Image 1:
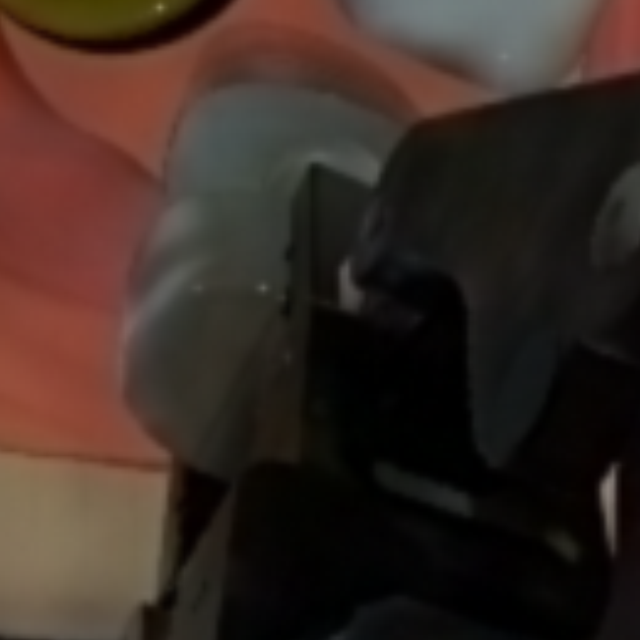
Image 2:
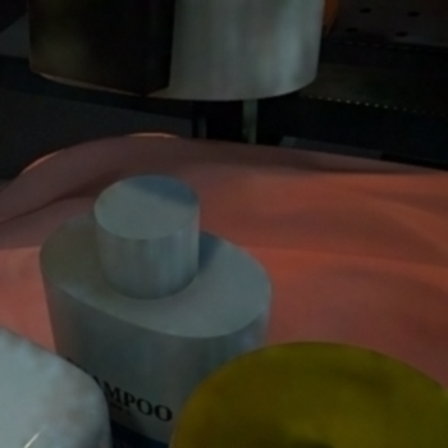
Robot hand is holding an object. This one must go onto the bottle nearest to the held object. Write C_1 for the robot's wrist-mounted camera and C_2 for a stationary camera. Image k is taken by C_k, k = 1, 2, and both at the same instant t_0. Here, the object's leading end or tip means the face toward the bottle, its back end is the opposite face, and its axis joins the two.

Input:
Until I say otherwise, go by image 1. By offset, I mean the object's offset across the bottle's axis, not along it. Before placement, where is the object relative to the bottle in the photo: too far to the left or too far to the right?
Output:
It's too far to the left.

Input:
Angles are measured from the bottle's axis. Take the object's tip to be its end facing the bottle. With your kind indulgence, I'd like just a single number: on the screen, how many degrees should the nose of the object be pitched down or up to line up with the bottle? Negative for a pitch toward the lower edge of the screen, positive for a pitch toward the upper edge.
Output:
-15°

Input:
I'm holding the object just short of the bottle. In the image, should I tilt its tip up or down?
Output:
Down

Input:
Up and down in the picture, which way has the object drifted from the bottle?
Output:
Down

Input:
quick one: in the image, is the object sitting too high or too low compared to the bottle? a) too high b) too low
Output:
b
